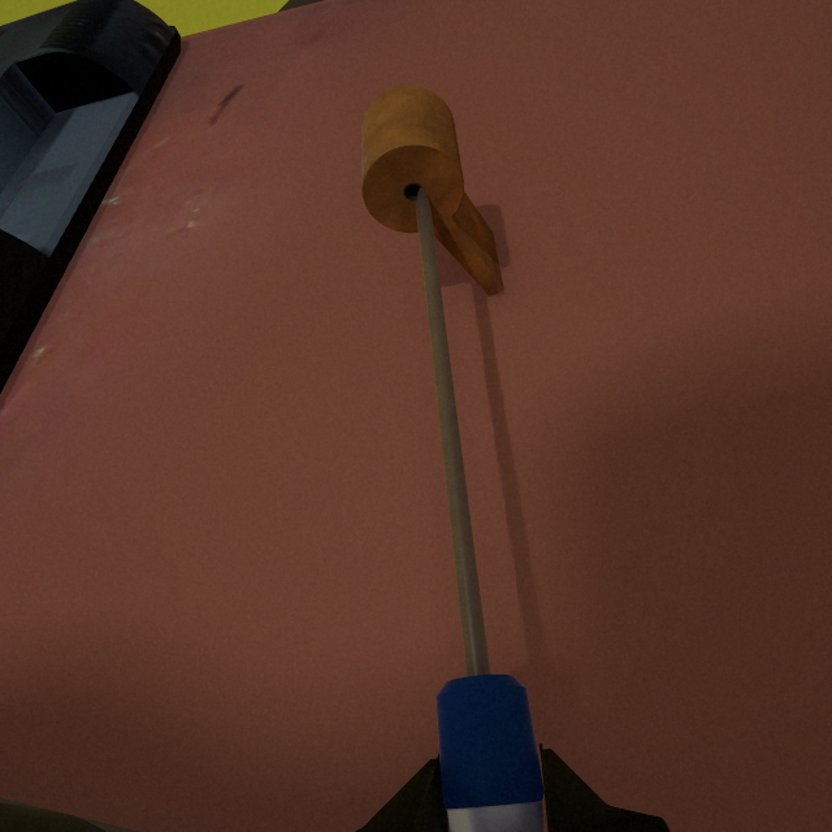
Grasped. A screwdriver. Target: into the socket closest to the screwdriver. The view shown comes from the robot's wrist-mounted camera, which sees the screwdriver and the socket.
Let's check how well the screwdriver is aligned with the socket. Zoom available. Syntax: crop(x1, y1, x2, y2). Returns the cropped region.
crop(370, 120, 500, 250)
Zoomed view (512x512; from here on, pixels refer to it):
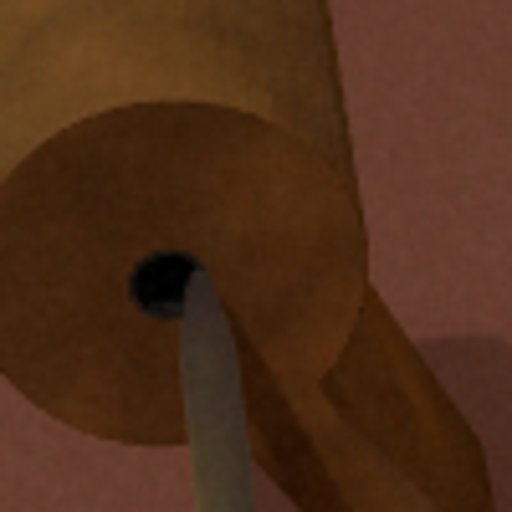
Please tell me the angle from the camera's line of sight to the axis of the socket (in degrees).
35
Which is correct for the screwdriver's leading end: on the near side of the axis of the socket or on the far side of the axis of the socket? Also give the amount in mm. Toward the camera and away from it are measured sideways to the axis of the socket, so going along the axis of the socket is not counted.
0 mm
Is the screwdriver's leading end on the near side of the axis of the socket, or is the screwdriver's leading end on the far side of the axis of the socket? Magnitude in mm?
0 mm
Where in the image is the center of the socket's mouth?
(168, 284)
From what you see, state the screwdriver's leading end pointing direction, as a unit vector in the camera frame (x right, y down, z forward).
[-0.07, -0.85, 0.53]
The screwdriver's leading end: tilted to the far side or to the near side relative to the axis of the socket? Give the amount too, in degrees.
3 degrees to the near side
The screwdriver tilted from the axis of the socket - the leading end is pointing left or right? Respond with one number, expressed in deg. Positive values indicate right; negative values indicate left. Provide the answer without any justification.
-1
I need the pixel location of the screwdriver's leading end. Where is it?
(198, 279)
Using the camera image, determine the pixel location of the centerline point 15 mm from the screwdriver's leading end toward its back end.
(215, 421)
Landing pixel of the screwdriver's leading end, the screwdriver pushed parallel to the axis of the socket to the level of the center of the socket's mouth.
(198, 277)
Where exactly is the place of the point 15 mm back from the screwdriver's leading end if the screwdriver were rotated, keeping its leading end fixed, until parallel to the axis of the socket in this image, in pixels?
(211, 413)
